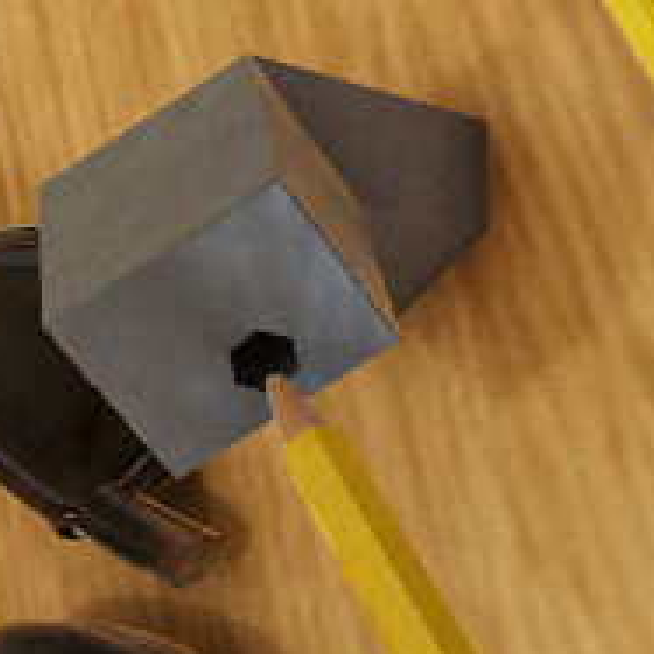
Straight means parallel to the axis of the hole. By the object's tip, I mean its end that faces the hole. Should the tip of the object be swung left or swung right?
It should be swung right.
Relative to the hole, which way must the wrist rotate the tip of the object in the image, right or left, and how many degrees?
Right, 12.2 degrees
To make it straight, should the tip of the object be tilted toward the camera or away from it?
The tip should be tilted 10.1° away from the camera.
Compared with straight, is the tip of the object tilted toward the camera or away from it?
The tip is tilted 10.1° toward the camera.
